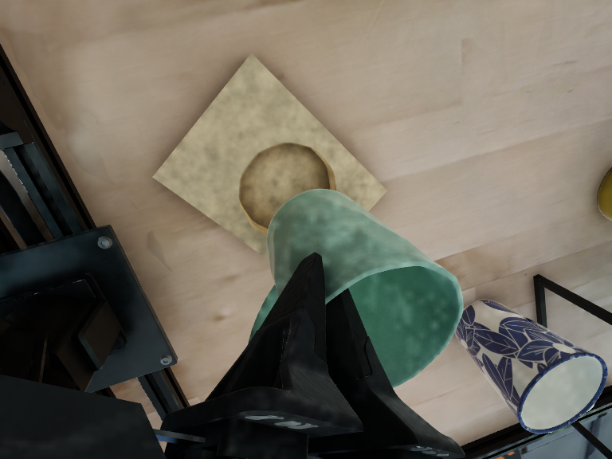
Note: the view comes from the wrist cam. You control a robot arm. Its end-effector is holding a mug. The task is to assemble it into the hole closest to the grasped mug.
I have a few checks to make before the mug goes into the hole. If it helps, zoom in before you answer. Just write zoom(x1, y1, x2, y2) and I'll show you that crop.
zoom(120, 40, 470, 390)
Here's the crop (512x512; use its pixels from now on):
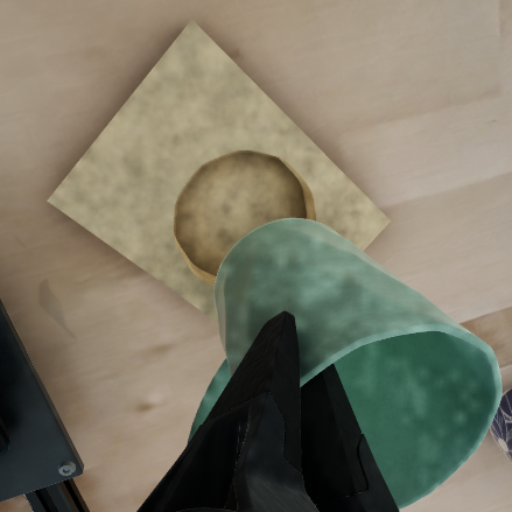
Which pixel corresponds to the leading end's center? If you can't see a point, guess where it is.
[283, 282]
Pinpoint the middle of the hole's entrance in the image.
[247, 225]
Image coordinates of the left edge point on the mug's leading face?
[214, 291]
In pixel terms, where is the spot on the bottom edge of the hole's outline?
[248, 292]
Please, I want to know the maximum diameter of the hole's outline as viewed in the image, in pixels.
145
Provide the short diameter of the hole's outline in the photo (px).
139
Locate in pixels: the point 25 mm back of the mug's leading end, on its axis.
[300, 310]
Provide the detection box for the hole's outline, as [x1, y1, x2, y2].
[173, 150, 316, 292]
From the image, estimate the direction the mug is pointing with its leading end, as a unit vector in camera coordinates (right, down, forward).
[-0.29, -0.48, 0.83]
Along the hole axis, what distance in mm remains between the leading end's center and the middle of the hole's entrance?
19.8 mm
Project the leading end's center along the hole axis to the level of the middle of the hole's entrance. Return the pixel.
[274, 269]
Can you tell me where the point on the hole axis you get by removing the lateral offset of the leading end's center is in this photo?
[254, 235]
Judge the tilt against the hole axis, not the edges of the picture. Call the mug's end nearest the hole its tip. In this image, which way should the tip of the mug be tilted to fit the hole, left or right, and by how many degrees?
Right, 4 degrees
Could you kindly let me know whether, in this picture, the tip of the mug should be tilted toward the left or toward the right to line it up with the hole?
The tip should be tilted toward the right.
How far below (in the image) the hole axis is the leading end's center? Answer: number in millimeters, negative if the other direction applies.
+24.6
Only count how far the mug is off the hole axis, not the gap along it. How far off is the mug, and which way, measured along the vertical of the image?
24.6 mm toward the bottom
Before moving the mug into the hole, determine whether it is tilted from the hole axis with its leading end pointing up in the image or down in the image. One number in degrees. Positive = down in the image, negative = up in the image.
-9
